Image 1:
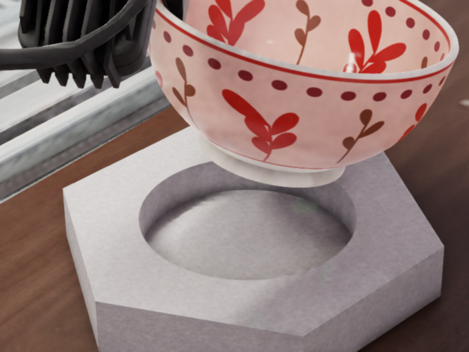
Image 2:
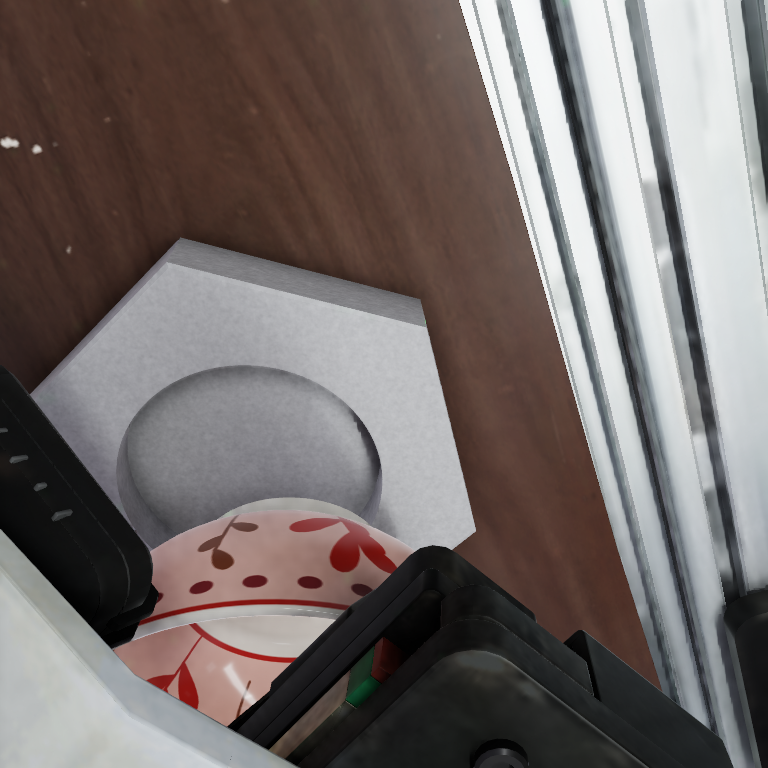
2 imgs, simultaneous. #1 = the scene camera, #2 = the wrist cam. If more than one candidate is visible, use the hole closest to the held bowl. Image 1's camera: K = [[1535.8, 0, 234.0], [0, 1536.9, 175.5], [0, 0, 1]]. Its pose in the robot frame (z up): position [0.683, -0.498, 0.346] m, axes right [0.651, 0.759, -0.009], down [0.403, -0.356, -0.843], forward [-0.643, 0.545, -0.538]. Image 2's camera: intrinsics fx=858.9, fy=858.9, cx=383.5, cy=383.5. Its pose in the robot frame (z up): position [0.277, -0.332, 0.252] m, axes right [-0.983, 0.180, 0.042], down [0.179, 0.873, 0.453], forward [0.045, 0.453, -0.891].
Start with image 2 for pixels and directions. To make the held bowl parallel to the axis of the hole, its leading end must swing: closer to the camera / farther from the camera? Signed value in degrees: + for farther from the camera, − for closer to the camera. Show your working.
If it were straight, the held bowl would be seen about 39° from end-on
It's seen about 52° from end-on
Its back end leans 52 - 39 = 13° farther from the camera, so its leading end points closer to the camera
Final answer: +13
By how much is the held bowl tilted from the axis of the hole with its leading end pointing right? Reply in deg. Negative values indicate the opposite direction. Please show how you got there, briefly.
Leading end at [292, 561]
30 mm back along its center line: [287, 651]
If it were straight, that would be at [286, 634]
The difference has a component of 3.0 px right
At about 3.78 px/mm, that's 3.0 / 3.78 = 0.8 mm
Its back end leans asin(0.8 / 30) = 2° that way, so its leading end points left
Final answer: -2
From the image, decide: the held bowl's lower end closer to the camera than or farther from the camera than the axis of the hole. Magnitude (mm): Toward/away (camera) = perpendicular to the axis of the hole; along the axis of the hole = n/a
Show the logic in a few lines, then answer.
Image 2: leading end at [292, 561], hole at [250, 484]
Image 1: leading end at [271, 151], hole at [247, 215]
Let g be the gap along the axis, d the offset away from image 2's camera, and s the offset to the right in image 2
s ≈ 15.1 mm
In image 2 it looks 20.5 mm out along the axis: 0.56 g + 0.83 d - 0.04 s = 20.5
In image 1 it looks 23.5 mm out along the axis: 0.83 g + 0.2 d + 0.52 s = 23.5
Solving: g = 15.2 mm, d = 15.2 mm
Final answer: farther, 15.2 mm
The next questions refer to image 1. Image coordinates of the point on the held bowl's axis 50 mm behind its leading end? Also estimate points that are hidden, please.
[299, 26]
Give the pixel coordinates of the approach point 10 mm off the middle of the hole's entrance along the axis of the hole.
[247, 192]
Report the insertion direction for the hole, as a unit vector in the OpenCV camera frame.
[0.01, 0.84, 0.54]
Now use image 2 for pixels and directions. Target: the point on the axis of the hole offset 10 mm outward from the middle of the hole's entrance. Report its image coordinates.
[247, 503]
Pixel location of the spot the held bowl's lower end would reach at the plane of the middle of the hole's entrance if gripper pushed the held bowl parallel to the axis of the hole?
[295, 530]
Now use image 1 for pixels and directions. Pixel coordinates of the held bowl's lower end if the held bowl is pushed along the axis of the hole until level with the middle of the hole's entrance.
[271, 185]
